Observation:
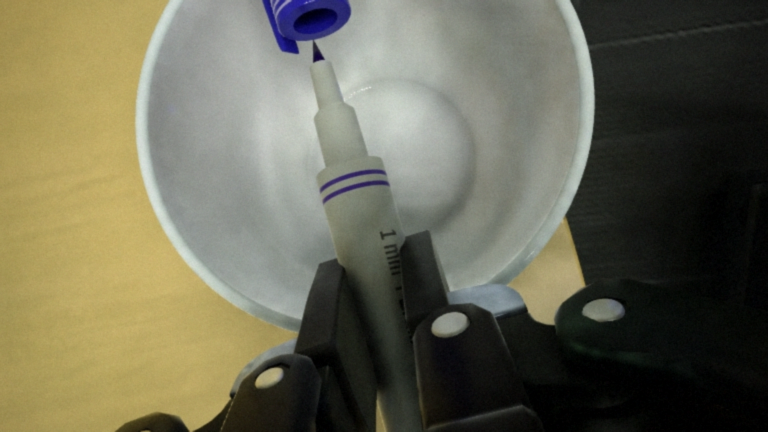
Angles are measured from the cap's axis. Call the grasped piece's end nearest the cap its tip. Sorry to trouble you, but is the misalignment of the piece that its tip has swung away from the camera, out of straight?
Yes
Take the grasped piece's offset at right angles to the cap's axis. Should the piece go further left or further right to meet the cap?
right
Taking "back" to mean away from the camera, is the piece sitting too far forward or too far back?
too far back
